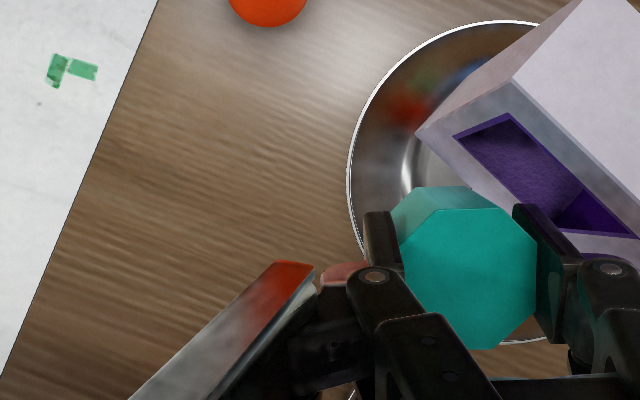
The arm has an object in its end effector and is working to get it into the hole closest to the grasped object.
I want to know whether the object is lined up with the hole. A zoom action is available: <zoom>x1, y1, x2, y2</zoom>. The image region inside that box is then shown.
<zoom>340, 100, 640, 400</zoom>
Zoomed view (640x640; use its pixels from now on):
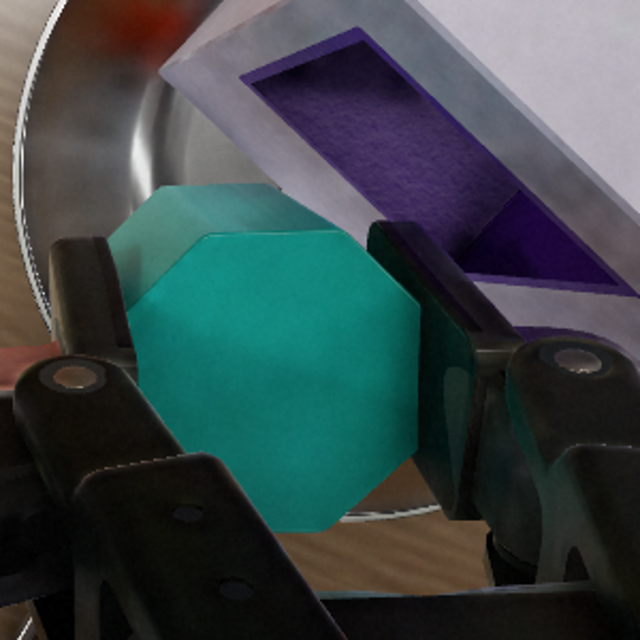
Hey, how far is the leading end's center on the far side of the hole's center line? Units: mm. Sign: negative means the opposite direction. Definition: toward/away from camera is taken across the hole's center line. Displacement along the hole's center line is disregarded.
0
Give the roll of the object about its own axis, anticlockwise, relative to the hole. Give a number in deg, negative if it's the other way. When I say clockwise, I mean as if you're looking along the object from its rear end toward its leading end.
-3
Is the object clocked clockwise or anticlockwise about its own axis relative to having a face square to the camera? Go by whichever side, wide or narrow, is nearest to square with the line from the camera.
Clockwise
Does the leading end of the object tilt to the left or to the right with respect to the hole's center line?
Right
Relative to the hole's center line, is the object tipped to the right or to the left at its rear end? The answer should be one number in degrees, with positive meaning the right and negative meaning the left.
-4
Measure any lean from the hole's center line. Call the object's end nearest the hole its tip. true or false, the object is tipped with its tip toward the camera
true
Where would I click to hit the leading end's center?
(341, 241)
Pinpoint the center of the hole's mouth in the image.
(411, 171)
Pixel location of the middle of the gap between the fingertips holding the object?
(234, 290)
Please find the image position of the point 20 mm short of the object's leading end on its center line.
(232, 347)
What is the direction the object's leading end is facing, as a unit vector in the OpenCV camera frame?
[0.69, -0.71, -0.13]
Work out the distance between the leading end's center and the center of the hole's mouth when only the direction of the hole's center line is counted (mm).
13
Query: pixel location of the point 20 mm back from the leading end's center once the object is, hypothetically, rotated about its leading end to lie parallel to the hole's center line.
(240, 353)
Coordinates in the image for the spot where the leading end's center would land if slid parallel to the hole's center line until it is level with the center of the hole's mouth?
(408, 169)
